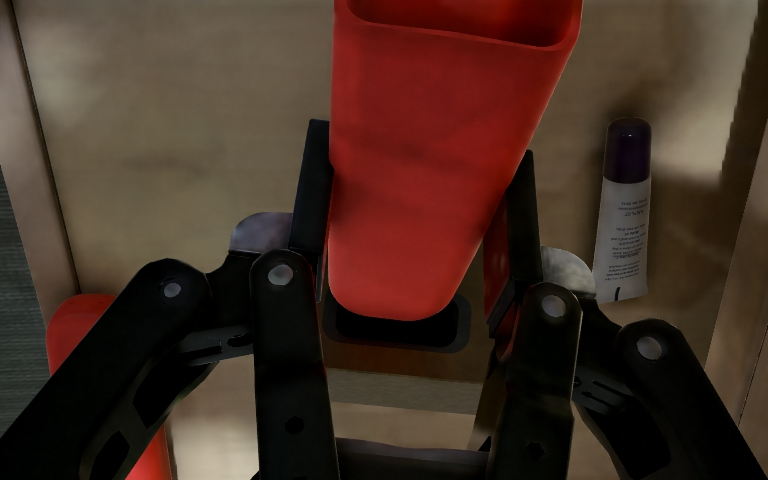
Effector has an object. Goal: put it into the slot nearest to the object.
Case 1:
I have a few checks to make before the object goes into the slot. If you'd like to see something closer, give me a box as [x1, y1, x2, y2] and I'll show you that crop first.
[180, 0, 640, 460]
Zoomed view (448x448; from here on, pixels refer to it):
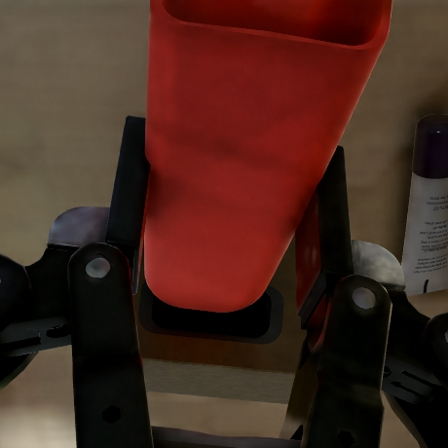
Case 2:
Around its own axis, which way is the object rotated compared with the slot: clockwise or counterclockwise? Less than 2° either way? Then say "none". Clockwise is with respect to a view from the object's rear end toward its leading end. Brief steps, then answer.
Across its leading end, its midline runs from [168, 288] to [234, 296]
Matched to the slot, that would run from [168, 288] to [234, 295]
So it's rolled about 1° clockwise
Answer: none
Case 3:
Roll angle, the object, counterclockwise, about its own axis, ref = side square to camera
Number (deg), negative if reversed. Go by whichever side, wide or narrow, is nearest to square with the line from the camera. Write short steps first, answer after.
Across its leading end, its midline runs from [168, 288] to [234, 296]
Square to the camera, that would run from [169, 284] to [233, 300]
So it's rolled about 8° counterclockwise
Answer: 8
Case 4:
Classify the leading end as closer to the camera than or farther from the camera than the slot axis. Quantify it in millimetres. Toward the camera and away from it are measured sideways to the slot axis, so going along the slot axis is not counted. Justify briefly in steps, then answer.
Leading end at [201, 292], slot at [212, 308]
Gap along the axis ≈ 4.7 mm
Pushed straight in, it lands at [199, 299]
Its miss has a component of 5.6 px farther from the camera
Scale that way ≈ 2.72 px/mm
Offset = 5.6 / 2.72 = 2.1 mm
Answer: Farther, 2.1 mm
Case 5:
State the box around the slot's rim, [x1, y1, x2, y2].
[151, 280, 271, 337]
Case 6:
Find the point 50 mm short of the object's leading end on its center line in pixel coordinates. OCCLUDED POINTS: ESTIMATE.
[224, 196]
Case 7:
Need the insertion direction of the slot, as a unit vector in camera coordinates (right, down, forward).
[-0.11, 0.56, 0.82]
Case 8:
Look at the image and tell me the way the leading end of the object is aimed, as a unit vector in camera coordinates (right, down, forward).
[-0.11, 0.56, 0.82]
